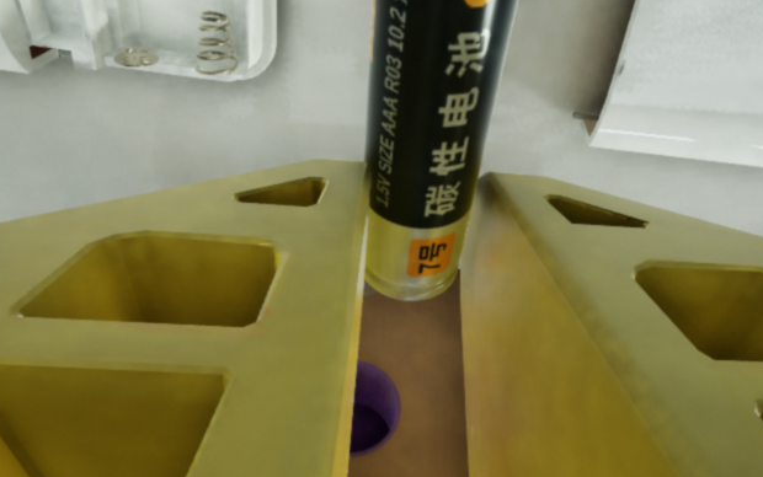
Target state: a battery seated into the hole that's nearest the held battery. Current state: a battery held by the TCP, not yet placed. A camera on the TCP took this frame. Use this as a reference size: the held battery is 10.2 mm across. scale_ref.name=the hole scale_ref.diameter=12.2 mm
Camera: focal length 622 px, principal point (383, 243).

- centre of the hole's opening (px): (351, 406)
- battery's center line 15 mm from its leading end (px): (422, 159)
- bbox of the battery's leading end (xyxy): [359, 238, 453, 310]
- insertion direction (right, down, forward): [-0.03, 0.58, 0.82]
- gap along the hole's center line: 25.8 mm
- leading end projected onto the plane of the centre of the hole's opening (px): (394, 373)
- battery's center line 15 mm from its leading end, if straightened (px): (417, 177)
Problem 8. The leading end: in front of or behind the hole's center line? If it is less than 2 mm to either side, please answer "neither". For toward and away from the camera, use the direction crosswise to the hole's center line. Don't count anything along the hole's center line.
behind
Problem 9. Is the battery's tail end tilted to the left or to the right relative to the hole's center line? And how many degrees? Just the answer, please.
right, 1 deg
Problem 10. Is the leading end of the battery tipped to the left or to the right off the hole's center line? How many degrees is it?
left, 1 deg
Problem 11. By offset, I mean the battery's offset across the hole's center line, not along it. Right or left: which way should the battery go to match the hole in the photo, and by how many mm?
Left, 5.7 mm
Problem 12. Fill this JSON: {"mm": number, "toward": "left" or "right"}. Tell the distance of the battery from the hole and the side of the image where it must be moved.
{"mm": 5.7, "toward": "left"}
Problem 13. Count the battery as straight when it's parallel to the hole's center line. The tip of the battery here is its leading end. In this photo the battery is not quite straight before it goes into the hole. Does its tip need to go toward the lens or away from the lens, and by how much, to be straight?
Away from the lens, 9°
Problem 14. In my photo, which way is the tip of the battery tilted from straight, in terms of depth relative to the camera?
Toward the camera
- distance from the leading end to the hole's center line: 7.6 mm
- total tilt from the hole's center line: 9 deg
